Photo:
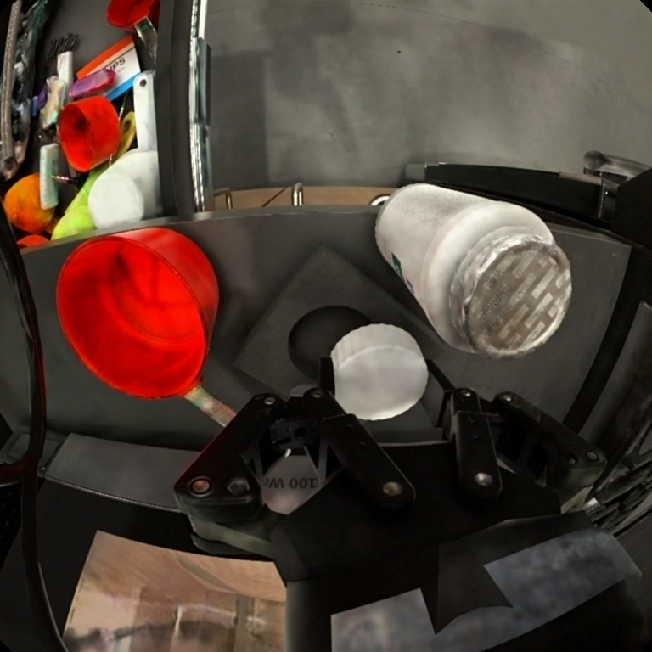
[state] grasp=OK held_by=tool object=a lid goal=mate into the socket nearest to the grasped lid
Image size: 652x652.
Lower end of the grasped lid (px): (375, 364)
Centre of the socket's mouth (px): (333, 347)
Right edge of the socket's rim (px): (378, 337)
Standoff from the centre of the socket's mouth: 12.8 mm
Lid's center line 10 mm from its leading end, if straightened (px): (378, 375)
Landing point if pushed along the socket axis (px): (371, 351)

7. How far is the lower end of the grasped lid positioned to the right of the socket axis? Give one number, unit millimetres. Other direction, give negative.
20.9

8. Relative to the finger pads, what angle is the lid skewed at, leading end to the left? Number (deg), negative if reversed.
1

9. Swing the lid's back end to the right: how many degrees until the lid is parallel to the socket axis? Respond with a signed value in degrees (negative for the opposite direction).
1

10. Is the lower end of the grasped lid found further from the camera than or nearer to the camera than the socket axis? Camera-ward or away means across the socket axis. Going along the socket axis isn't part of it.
Further
